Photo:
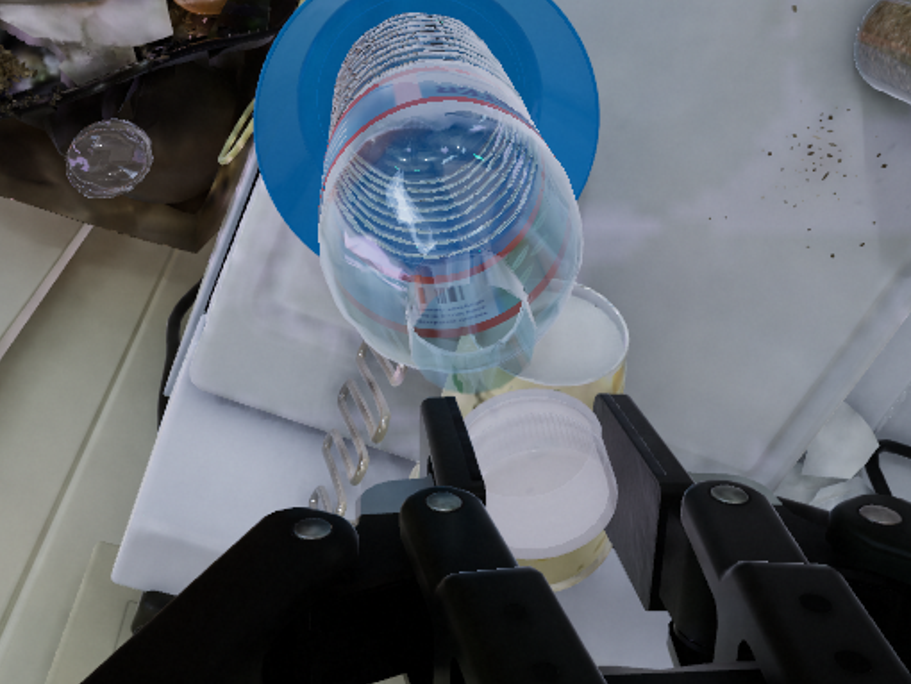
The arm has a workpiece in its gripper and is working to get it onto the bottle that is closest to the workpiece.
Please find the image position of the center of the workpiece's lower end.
(526, 449)

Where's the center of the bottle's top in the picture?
(473, 340)

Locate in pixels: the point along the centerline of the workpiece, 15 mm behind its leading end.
(540, 508)

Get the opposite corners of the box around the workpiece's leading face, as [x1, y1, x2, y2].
[449, 388, 603, 506]

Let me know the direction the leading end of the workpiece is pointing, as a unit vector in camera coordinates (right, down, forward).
[-0.03, -0.53, 0.85]

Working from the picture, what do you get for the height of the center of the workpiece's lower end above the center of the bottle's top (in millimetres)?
15.1 mm

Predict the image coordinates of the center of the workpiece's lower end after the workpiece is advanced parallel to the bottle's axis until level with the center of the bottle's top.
(512, 404)

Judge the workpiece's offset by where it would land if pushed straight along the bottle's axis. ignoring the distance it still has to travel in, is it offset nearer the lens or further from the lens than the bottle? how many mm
further from the lens, 16.5 mm

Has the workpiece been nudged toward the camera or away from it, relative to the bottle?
Away from it

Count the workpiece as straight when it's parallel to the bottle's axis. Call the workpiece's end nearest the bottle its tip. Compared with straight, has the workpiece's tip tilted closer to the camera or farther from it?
Closer to the camera.

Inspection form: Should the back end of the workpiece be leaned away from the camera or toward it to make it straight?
The back end should be leaned 5.4° toward the camera.
